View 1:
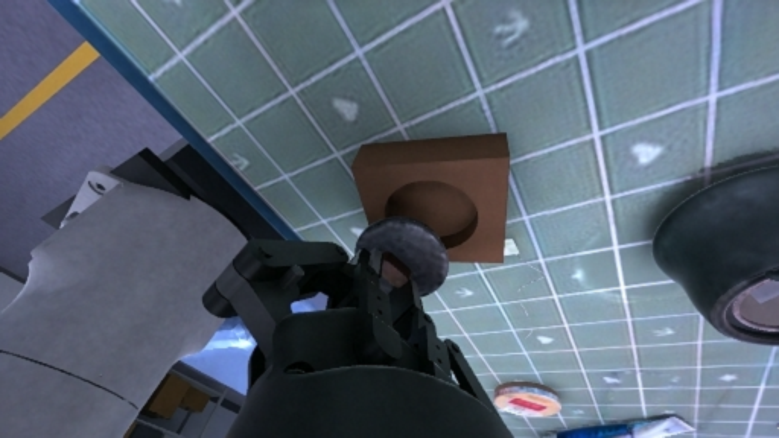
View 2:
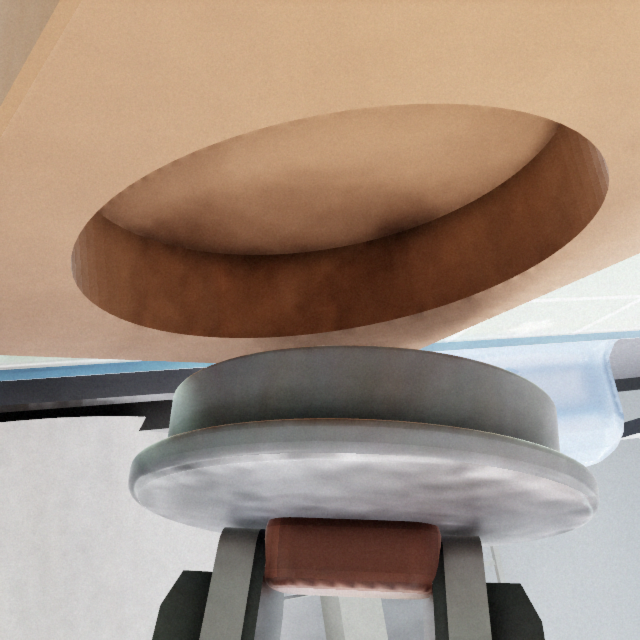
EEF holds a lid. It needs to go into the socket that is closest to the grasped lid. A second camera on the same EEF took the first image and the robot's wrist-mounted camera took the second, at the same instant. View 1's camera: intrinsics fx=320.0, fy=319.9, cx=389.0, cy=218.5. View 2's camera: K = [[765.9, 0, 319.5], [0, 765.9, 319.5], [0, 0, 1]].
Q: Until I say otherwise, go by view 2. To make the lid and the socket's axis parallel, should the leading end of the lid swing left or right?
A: left

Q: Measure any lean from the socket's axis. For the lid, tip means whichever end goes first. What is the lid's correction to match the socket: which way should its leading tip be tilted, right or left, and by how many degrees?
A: Left, 11 degrees
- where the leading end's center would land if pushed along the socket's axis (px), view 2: (343, 312)
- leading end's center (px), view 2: (361, 416)
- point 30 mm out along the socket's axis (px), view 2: (388, 515)

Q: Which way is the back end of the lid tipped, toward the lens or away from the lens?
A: Toward the lens

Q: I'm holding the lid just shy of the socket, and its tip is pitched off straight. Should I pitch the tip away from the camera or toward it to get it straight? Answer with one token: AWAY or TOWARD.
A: TOWARD
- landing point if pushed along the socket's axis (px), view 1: (407, 234)
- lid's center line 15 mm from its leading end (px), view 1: (399, 264)
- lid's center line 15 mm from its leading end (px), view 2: (358, 526)
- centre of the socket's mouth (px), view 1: (429, 218)
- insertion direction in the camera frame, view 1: [0.18, -0.67, 0.72]
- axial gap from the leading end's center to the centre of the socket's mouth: 15.4 mm
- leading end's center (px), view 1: (404, 250)
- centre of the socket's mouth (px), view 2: (342, 255)
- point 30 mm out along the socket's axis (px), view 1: (425, 253)

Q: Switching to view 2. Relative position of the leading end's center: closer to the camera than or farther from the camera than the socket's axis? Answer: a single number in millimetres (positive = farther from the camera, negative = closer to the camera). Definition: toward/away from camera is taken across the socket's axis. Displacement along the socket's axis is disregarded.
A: 21.9
